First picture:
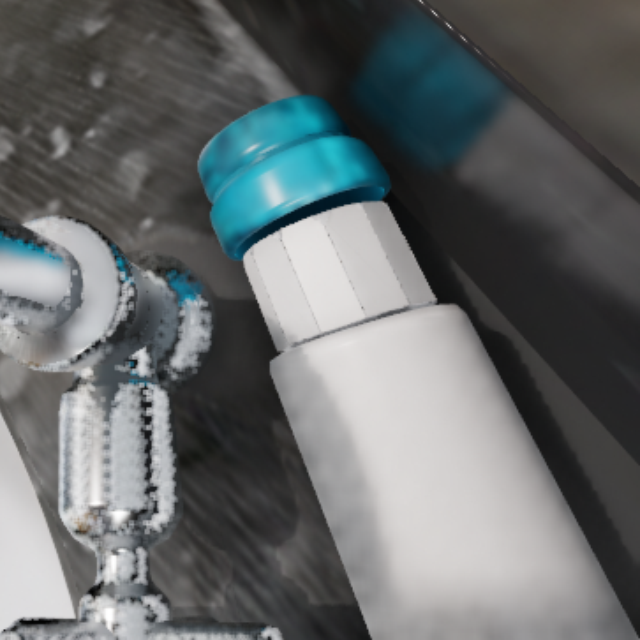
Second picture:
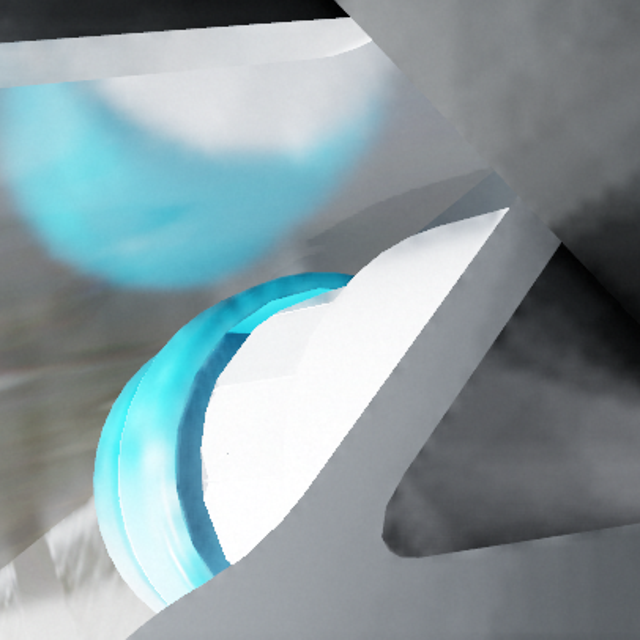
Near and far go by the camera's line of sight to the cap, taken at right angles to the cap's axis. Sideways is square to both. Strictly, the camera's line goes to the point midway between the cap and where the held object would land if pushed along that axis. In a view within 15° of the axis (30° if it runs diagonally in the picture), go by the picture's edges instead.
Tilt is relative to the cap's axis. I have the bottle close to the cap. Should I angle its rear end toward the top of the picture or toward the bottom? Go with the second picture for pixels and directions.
Top

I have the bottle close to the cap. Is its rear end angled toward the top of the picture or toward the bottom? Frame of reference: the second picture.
Bottom

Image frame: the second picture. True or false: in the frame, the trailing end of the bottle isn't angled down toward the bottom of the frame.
False
